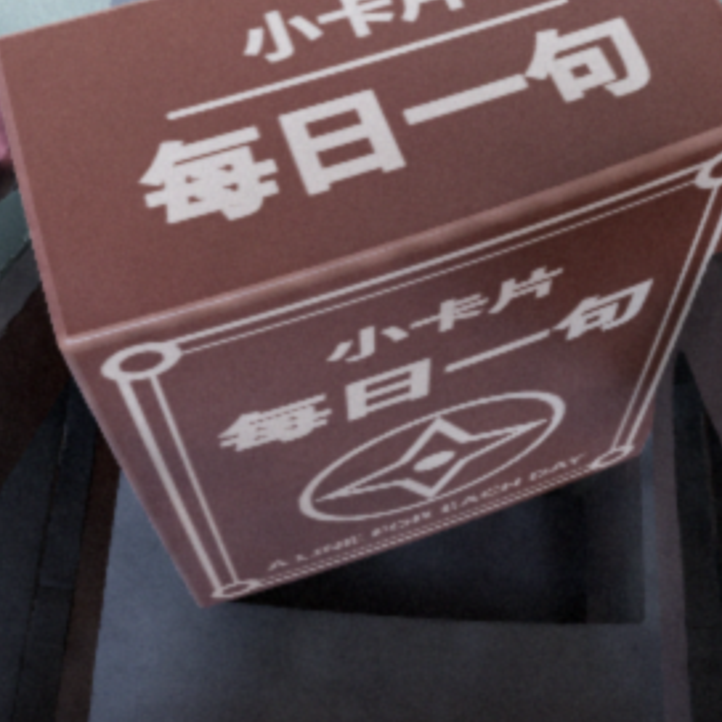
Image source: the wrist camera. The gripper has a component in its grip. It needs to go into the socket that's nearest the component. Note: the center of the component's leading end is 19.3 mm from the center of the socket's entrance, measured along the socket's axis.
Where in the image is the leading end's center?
(385, 437)

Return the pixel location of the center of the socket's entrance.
(425, 506)

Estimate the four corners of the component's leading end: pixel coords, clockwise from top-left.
(132, 404), (549, 271), (643, 455), (199, 611)

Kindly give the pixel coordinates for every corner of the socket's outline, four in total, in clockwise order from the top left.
(218, 380), (638, 410), (645, 624), (190, 597)

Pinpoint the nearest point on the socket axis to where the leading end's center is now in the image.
(446, 440)

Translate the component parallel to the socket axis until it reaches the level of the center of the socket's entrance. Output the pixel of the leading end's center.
(372, 503)

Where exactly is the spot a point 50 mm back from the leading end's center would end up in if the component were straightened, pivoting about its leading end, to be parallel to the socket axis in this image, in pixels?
(446, 120)

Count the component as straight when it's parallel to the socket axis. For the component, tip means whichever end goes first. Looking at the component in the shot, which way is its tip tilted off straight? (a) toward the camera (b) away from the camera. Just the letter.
b

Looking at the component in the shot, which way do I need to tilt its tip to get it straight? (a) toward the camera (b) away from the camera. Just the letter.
a

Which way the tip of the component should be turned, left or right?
It should be turned to the left.

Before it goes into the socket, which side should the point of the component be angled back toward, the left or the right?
It should be angled back toward the left.

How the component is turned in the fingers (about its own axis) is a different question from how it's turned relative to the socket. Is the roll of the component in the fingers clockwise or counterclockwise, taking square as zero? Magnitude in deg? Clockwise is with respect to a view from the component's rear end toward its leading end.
counterclockwise, 23°

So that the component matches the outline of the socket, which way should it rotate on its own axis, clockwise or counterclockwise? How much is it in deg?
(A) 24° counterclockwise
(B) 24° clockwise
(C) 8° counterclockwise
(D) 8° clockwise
B
